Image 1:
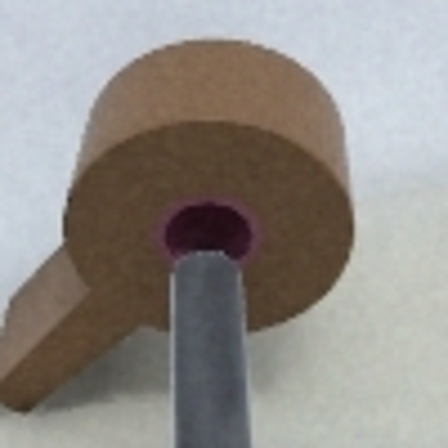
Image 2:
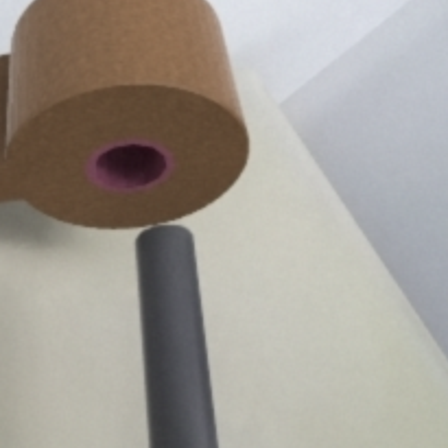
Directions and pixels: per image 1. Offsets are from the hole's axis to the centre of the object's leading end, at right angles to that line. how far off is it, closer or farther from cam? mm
closer, 7.4 mm
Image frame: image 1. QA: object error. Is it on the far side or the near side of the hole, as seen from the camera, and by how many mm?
Near side, 7.4 mm
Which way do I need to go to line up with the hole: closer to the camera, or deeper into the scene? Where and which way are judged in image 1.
Deeper into the scene.
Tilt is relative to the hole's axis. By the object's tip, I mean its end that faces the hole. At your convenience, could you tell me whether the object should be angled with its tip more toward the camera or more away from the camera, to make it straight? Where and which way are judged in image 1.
Away
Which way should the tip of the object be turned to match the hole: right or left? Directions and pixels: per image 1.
Right
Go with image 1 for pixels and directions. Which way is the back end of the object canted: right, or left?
It's canted right.
